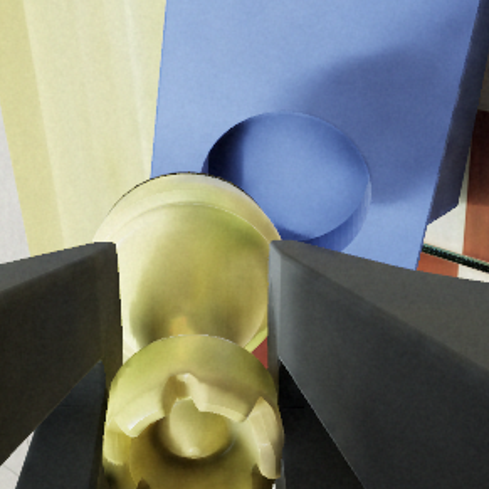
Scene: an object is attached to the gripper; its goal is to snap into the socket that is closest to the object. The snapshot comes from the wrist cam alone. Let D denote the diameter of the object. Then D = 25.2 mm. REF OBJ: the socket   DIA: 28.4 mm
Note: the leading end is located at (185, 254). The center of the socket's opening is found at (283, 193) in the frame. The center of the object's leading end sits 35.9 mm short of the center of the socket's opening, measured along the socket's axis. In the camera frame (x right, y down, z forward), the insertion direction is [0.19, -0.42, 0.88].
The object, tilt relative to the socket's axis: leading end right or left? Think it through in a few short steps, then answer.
Leading end at (185, 254)
30 mm back along its center line: (191, 387)
If it were straight, that would be at (138, 383)
The difference has a component of 51.8 px right
At about 9.88 px/mm, that's 51.8 / 9.88 = 5.2 mm
Its back end leans asin(5.2 / 30) = 10° that way, so its leading end points left
Final answer: Left
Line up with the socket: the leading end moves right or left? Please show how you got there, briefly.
Leading end at (185, 254), socket at (283, 193)
Gap along the axis ≈ 35.9 mm
Pushed straight in, it lands at (219, 159)
Its miss has a component of 70.0 px left
Scale that way ≈ 6.05 px/mm
Offset = 70.0 / 6.05 = 11.6 mm
Final answer: Right
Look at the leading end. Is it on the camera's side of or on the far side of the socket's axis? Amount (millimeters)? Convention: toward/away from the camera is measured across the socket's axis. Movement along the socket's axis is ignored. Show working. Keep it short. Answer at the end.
Leading end at (185, 254), socket at (283, 193)
Gap along the axis ≈ 35.9 mm
Pushed straight in, it lands at (219, 159)
Its miss has a component of 18.1 px towards the camera
Scale that way ≈ 5.61 px/mm
Offset = 18.1 / 5.61 = 3.2 mm
Final answer: 3.2 mm to the camera's side
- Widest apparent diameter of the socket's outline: 173 px
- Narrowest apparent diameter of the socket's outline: 158 px
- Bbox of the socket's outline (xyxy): [198, 111, 370, 269]
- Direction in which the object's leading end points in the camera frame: [0.02, -0.43, 0.90]
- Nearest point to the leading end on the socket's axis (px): (265, 297)
